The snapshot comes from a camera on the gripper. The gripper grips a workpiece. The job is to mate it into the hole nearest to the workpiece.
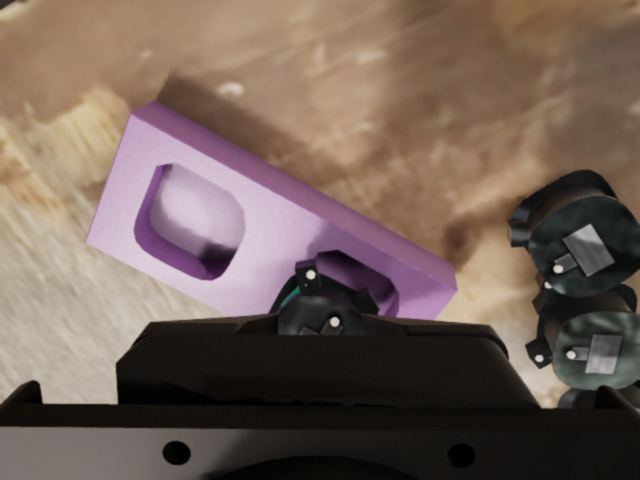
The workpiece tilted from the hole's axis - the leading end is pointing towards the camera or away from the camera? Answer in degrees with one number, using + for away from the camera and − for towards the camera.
+13
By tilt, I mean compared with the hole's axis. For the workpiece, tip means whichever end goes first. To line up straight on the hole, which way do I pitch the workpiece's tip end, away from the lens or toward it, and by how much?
Toward the lens, 13°
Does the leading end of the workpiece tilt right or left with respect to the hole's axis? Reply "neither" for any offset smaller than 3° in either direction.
left
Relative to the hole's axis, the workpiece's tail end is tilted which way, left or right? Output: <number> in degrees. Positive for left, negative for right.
-5
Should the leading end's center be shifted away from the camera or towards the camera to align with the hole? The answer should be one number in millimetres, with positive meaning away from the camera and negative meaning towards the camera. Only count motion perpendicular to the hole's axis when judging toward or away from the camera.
-1
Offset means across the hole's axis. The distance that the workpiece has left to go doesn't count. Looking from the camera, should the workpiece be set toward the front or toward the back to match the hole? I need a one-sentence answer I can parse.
It should be set toward the front.
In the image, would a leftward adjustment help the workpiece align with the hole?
No
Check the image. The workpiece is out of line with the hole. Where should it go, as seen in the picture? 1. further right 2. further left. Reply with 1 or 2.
1
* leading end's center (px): [322, 319]
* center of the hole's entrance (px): [343, 306]
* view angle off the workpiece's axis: 22°
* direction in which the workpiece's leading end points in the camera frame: [0.00, -0.24, 0.97]
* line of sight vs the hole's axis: 33°
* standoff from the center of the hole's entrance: 9 mm
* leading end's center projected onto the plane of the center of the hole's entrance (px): [325, 306]
